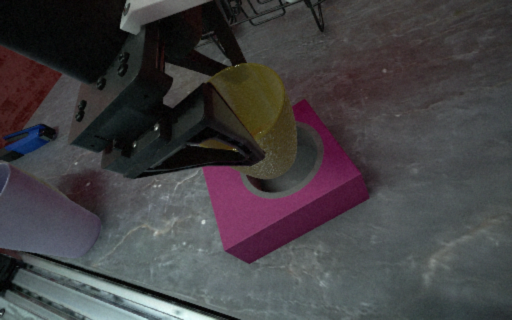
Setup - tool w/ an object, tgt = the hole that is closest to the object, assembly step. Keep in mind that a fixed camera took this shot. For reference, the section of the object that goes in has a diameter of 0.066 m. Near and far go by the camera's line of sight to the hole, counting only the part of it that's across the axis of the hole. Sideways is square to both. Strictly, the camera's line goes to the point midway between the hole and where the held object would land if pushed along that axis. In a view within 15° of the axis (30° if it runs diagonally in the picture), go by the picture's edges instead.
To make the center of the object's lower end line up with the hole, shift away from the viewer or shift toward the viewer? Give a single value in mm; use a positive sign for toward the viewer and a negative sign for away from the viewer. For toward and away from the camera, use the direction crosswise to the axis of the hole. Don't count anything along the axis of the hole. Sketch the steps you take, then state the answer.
Bottom at (270, 154), hole at (279, 157)
Gap along the axis ≈ 3.6 mm
Pushed straight in, it lands at (271, 156)
Its miss has a component of 5.3 px away from the viewer
Scale that way ≈ 0.84 px/mm
Offset = 5.3 / 0.84 = 6.3 mm
Answer: 6.3
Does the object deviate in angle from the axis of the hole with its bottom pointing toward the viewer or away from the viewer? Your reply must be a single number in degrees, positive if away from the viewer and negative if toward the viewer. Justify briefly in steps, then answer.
Bottom at (270, 154)
50 mm back along its center line: (249, 126)
If it were straight, that would be at (244, 121)
The difference has a component of 6.5 px toward the viewer
At about 0.86 px/mm, that's 6.5 / 0.86 = 7.6 mm
Its tail end leans asin(7.6 / 50) = 9° that way, so its bottom points away from the viewer
Answer: 9
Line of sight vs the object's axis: 32 degrees
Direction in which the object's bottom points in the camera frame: [0.36, 0.41, 0.84]
